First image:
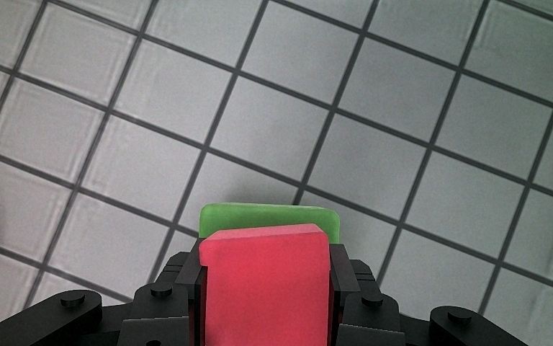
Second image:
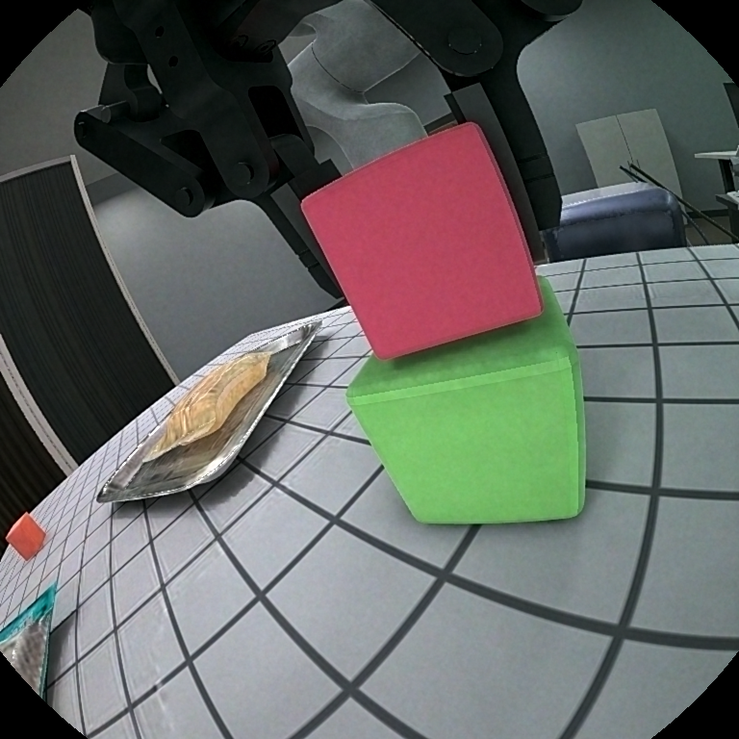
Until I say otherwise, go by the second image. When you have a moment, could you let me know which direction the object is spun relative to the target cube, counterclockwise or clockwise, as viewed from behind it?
Counterclockwise

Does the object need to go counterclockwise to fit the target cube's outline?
No

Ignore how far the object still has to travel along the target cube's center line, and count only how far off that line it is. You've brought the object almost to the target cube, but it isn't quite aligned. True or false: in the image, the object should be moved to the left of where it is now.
True

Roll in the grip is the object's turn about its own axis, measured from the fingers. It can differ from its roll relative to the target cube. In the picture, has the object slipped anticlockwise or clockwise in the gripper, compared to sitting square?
anticlockwise
